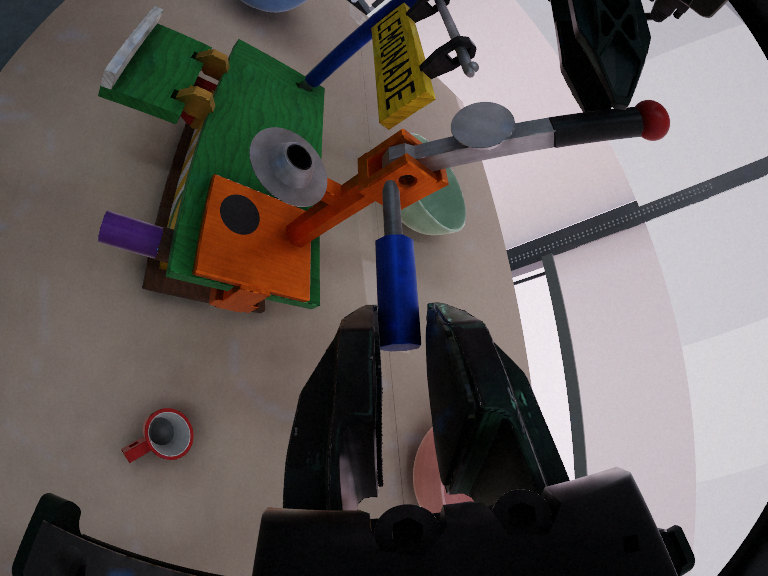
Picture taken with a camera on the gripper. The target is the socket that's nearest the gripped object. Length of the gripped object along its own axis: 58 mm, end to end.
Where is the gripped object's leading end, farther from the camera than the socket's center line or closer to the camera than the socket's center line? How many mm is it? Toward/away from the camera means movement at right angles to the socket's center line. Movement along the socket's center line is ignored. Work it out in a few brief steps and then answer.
Leading end at [390, 182], socket at [407, 181]
Gap along the axis ≈ 6.9 mm
Pushed straight in, it lands at [388, 167]
Its miss has a component of 15.0 px closer to the camera
Scale that way ≈ 1.61 px/mm
Offset = 15.0 / 1.61 = 9.3 mm
Answer: closer, 9.3 mm

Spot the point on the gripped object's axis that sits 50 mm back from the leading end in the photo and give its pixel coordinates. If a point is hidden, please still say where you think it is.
[398, 320]

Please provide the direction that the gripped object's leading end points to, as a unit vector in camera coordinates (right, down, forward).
[-0.04, -0.94, 0.34]
